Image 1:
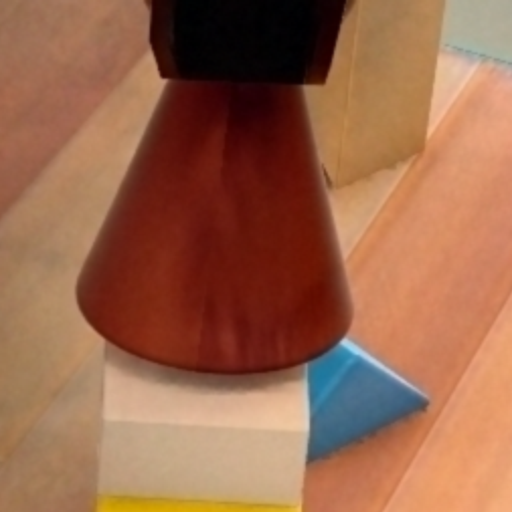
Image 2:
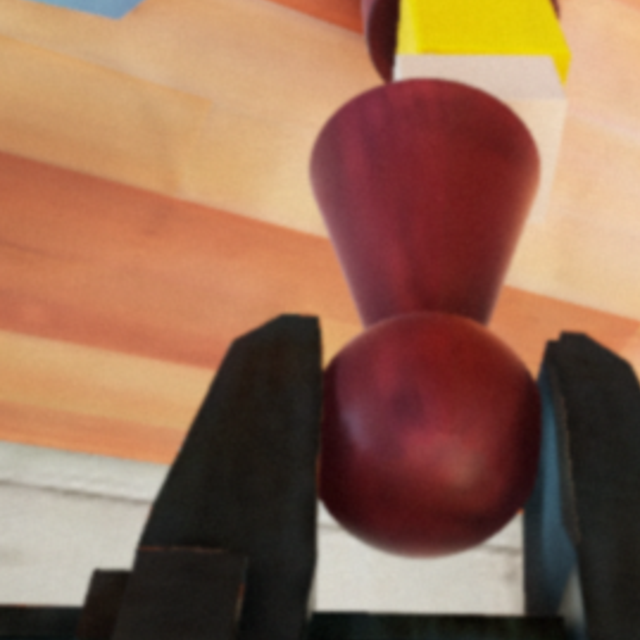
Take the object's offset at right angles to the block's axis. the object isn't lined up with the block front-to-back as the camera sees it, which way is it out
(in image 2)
forward, toward the camera
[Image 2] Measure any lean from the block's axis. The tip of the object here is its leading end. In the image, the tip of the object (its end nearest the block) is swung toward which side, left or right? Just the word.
right
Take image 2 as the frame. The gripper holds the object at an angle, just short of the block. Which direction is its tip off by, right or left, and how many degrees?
Right, 6 degrees
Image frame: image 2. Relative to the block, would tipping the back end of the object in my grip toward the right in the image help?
Yes
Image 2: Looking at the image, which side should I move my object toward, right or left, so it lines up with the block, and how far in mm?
Right, 9.2 mm
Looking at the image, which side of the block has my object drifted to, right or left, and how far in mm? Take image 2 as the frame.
Left, 9.2 mm
